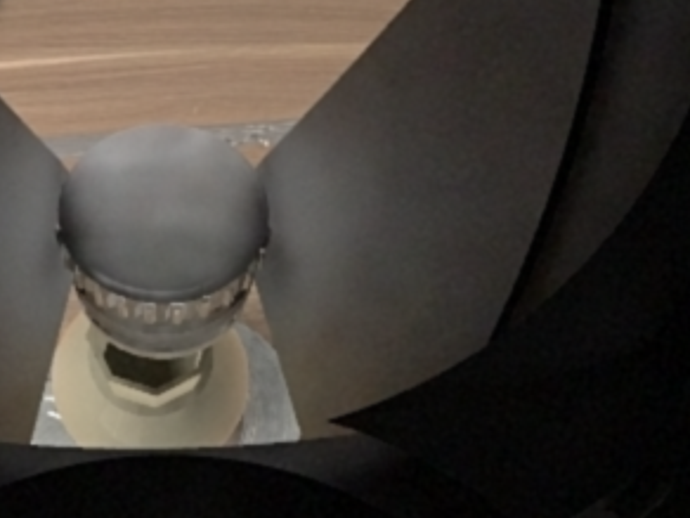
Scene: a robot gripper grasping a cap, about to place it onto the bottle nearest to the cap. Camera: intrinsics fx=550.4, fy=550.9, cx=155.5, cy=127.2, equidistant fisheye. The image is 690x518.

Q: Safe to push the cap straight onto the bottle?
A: No. Tilt the cap's upper end 5 deg toward the viewer, pivoting on its bottom. Shift the cap 2 mm to the left and 7 mm toward the viewer. Then push it straight on.
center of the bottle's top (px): (151,332)
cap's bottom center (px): (162,278)
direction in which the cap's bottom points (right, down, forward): [0.01, 0.64, 0.77]
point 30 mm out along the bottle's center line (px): (149,290)
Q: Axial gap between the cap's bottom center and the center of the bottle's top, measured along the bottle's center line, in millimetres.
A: Can't tell exactly when looking along the axis: probably 8 to 21 mm. A side view would help.
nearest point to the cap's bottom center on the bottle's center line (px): (150,314)
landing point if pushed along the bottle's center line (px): (162,300)
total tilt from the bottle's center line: 5 deg
